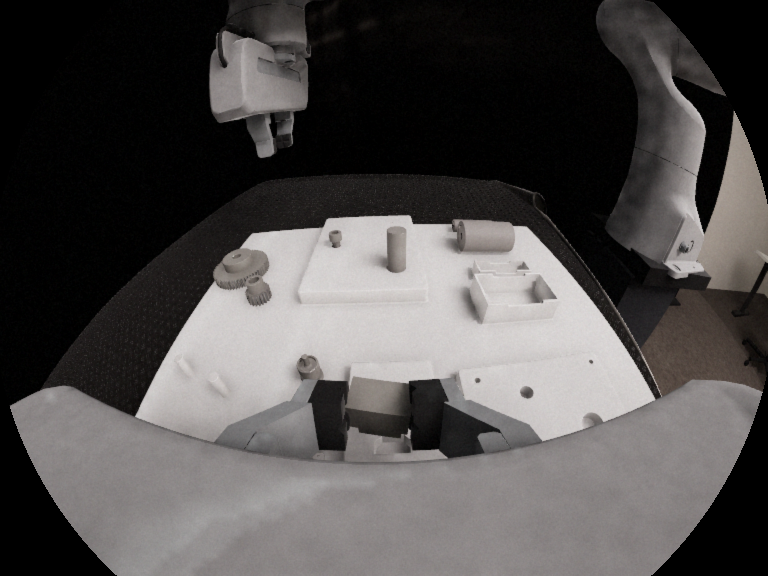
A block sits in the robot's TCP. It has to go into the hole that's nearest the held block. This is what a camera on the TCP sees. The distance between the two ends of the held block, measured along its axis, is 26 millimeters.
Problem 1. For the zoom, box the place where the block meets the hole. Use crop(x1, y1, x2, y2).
crop(340, 390, 450, 500)
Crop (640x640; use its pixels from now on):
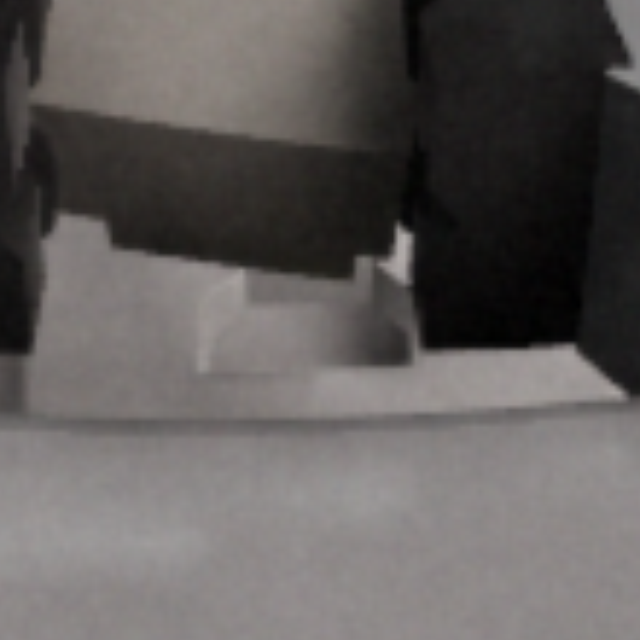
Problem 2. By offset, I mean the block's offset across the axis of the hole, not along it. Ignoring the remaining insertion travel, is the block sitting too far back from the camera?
No.
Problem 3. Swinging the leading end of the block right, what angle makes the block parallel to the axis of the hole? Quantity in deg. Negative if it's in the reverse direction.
1
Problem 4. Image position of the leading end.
(241, 213)
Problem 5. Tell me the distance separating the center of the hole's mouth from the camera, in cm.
14.2 cm
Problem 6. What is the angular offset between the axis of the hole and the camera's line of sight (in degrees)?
19 deg
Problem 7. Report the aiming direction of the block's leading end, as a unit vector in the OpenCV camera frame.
[0.01, 0.79, 0.61]
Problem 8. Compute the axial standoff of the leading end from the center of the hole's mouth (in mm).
31 mm
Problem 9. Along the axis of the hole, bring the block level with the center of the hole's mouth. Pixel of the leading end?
(253, 350)
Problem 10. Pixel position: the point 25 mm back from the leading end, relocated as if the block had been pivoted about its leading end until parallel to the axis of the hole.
(226, 41)
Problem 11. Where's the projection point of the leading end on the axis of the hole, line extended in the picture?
(311, 172)
